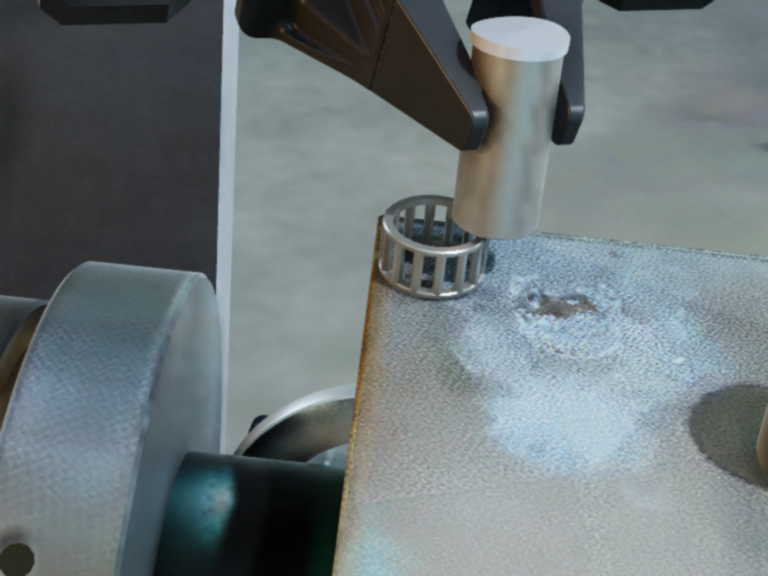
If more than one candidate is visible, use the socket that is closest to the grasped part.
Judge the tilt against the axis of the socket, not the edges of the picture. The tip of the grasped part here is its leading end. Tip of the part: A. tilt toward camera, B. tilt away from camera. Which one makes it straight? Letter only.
B
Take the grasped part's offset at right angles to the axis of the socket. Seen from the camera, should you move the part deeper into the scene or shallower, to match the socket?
Shallower
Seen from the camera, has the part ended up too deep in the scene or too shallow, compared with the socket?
Too deep
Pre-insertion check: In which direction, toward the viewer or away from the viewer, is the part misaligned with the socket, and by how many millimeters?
Away from the viewer, 1.7 mm
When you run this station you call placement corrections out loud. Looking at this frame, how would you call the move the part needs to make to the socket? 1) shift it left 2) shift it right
1
